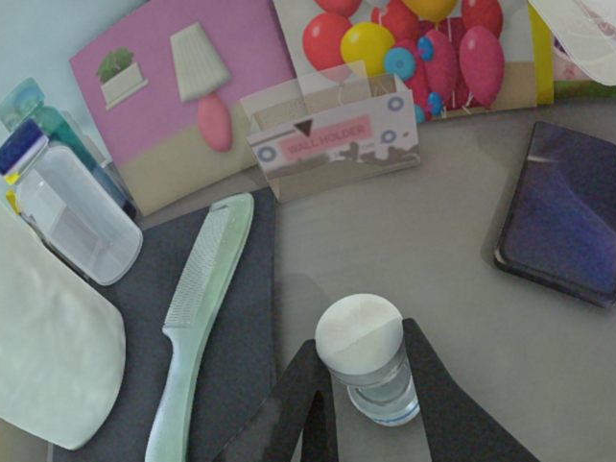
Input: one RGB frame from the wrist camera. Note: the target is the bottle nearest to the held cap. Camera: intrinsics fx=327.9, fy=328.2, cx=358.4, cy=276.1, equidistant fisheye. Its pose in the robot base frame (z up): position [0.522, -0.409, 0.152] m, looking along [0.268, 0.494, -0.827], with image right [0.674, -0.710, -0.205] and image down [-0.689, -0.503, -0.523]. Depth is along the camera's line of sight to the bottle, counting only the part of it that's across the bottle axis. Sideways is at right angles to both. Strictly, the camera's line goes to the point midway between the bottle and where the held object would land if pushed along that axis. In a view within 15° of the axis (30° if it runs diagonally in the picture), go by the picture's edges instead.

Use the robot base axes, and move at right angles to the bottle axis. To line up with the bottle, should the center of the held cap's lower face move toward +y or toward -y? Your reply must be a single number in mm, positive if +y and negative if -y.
-5.7

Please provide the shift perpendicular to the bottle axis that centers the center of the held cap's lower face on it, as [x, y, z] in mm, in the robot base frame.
[-2.3, -5.7, 0.0]

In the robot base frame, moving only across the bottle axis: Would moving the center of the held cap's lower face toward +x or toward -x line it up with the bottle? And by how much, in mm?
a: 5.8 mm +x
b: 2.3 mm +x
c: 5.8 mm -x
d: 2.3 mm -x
d

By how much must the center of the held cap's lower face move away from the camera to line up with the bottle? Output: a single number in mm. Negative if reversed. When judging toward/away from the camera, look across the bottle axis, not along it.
-6.2

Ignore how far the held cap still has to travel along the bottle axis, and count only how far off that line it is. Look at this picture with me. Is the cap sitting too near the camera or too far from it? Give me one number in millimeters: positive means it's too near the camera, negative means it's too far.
-6.2 mm

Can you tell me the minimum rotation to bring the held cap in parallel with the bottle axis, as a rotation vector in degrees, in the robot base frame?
[3, -2, 0]
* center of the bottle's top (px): (381, 375)
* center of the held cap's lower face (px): (366, 347)
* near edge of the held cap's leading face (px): (386, 383)
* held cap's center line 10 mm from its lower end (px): (359, 334)
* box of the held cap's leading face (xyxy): [325, 310, 409, 389]
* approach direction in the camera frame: [0.21, 0.52, 0.83]
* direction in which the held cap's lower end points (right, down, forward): [0.22, 0.58, 0.79]
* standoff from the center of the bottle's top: 14.4 mm
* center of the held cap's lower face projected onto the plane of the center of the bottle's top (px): (373, 361)
